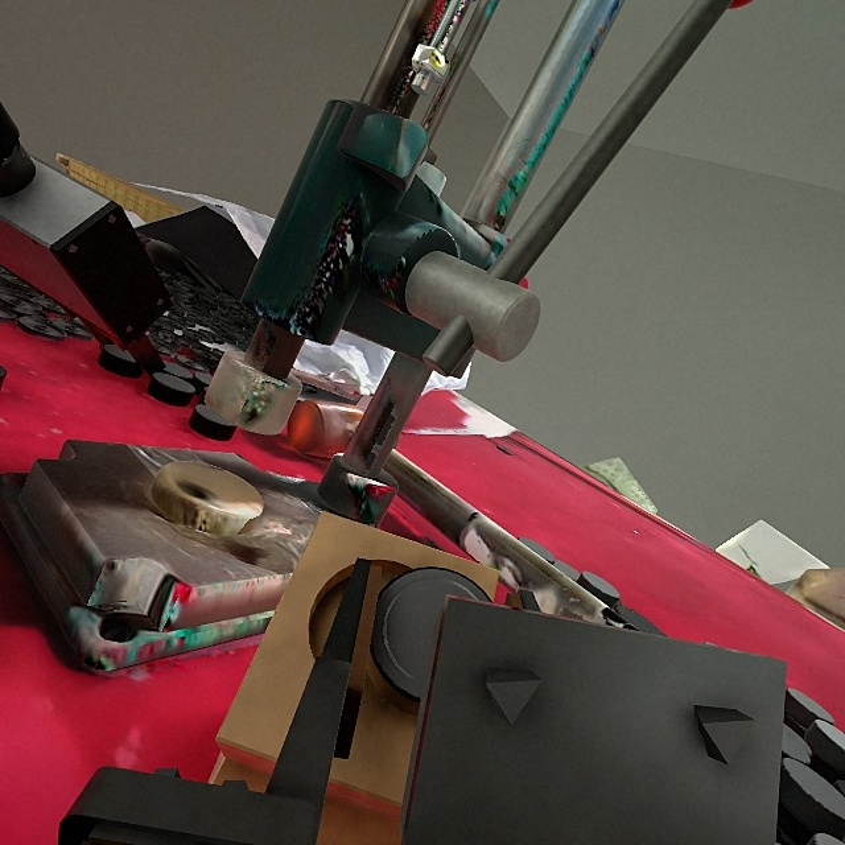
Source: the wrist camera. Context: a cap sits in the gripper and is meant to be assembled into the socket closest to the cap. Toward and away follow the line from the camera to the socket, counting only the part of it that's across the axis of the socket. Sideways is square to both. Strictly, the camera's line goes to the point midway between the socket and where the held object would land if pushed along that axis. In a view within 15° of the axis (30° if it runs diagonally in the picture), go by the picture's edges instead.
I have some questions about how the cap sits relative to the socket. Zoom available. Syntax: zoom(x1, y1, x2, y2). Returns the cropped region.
zoom(240, 405, 680, 845)
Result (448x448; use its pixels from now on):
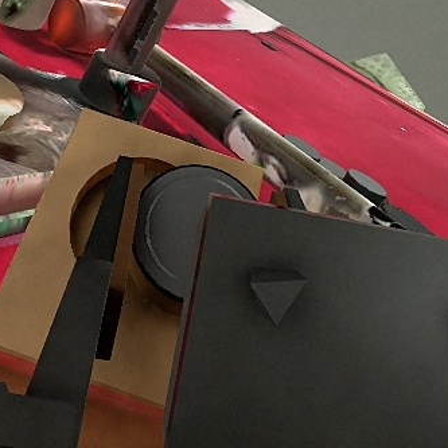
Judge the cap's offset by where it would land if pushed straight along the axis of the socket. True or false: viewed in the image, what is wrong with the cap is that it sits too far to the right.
True
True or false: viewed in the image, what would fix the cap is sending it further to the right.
False
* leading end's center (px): (190, 248)
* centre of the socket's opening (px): (142, 223)
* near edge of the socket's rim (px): (109, 294)
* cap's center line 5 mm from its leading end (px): (194, 241)
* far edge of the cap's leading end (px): (213, 192)
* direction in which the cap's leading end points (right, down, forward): [-0.16, 0.64, 0.75]
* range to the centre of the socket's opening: 16.4 cm
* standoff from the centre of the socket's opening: 1 mm
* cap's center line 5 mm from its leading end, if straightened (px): (194, 242)
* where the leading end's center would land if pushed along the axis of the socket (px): (190, 249)
